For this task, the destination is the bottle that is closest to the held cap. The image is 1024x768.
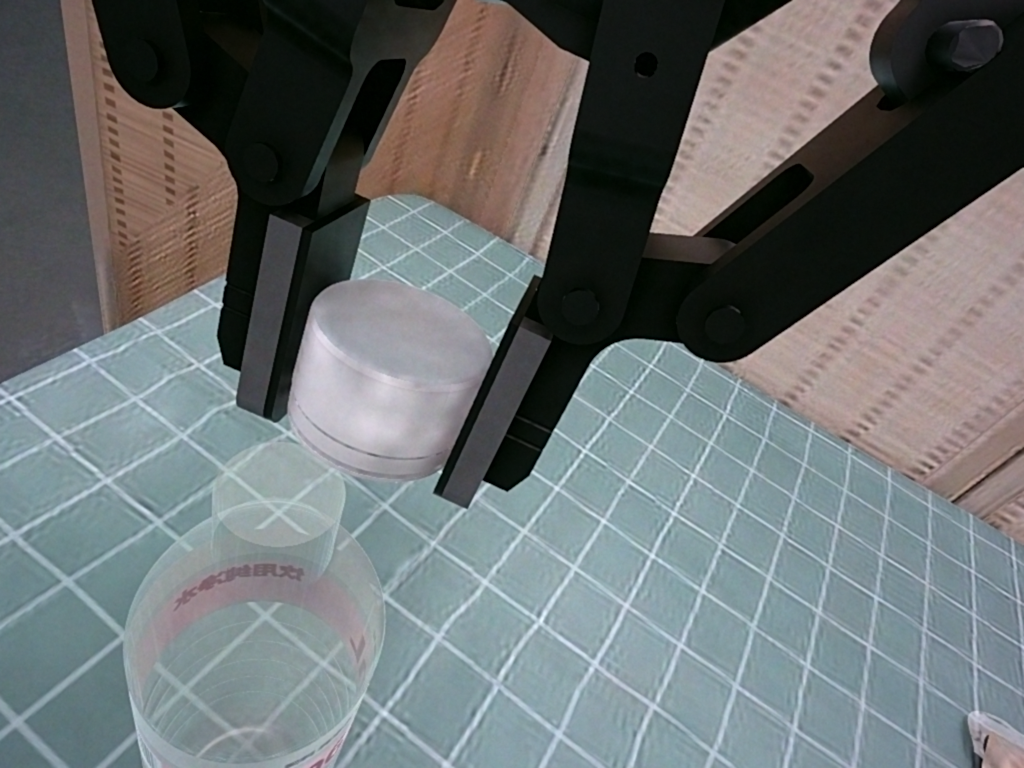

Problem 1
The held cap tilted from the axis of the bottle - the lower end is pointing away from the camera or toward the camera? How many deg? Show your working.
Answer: Lower end at x=375, y=421
20 mm back along its center line: x=405, y=330
If it were straight, that would be at x=397, y=340
The difference has a component of 12.6 px away from the camera
At about 4.0 px/mm, that's 12.6 / 4.0 = 3.2 mm
Its top leans asin(3.2 / 20) = 9° that way, so its lower end points toward the camera
Answer: toward, 9°

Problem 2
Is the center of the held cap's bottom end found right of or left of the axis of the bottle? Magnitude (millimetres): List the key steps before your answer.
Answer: Lower end at x=375, y=421, bottle at x=281, y=491
Gap along the axis ≈ 29.1 mm
Pushed straight on, it lands at x=351, y=511
Its miss has a component of 72.8 px right
Scale that way ≈ 4.96 px/mm
Offset = 72.8 / 4.96 = 14.7 mm
Answer: right, 14.7 mm

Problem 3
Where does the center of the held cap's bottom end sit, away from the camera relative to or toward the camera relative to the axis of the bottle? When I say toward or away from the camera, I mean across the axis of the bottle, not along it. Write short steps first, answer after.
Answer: Lower end at x=375, y=421, bottle at x=281, y=491
Gap along the axis ≈ 29.1 mm
Pushed straight on, it lands at x=351, y=511
Its miss has a component of 9.9 px toward the camera
Scale that way ≈ 4.05 px/mm
Offset = 9.9 / 4.05 = 2.4 mm
Answer: toward

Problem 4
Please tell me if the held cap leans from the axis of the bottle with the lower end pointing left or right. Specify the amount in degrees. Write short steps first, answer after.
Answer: Lower end at x=375, y=421
20 mm back along its center line: x=405, y=330
If it were straight, that would be at x=397, y=340
The difference has a component of 7.8 px right
At about 6.22 px/mm, that's 7.8 / 6.22 = 1.3 mm
Its top leans asin(1.3 / 20) = 4° that way, so its lower end points left
Answer: left, 4°

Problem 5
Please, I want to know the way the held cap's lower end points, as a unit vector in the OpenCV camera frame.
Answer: [-0.36, 0.78, 0.52]

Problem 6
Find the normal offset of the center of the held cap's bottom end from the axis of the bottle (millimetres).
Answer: 14.9 mm
